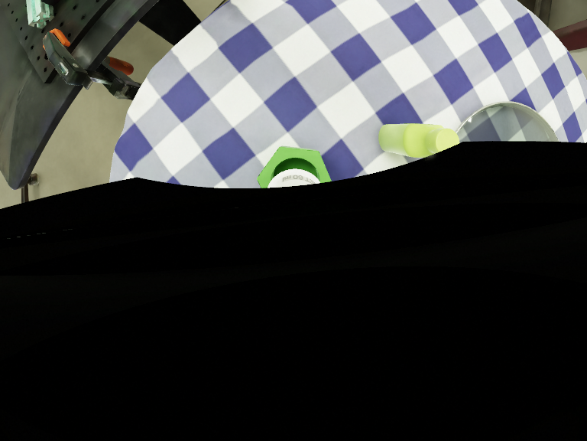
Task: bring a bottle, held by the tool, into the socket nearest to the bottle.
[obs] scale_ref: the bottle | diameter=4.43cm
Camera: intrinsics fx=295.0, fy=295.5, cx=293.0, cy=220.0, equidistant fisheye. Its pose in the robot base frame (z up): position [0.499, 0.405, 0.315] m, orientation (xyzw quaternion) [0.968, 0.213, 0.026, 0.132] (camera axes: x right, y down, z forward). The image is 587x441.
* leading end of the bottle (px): (295, 195)
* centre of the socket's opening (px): (295, 182)
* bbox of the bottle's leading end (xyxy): [266, 168, 323, 221]
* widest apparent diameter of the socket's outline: 50 px
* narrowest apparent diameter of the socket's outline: 49 px
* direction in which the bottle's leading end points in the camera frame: [-0.01, -0.49, 0.87]
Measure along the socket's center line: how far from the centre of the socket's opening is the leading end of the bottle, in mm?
Hard to tell from nearly end-on: probably 15 to 43 mm. A side view would help.
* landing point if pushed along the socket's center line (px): (295, 187)
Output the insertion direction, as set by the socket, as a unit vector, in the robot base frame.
[0.00, 0.00, -1.00]
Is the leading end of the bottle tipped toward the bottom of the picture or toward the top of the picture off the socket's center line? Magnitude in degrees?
Hard to tell from this view: probably between 24.0 deg up and 10.0 deg down. I'd look again from closer, or from another side.
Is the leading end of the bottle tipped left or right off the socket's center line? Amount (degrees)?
Hard to tell from this view: probably between 18.0 deg left and 16.0 deg right. I'd look again from closer, or from another side.
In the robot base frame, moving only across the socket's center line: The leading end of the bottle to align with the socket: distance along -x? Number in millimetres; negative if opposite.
1.8
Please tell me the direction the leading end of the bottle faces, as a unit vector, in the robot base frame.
[-0.11, 0.21, -0.97]
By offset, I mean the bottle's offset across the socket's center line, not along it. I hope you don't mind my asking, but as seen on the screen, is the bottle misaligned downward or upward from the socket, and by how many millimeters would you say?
Downward, 4.8 mm
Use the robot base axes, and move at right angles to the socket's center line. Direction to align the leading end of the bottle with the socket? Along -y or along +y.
+y
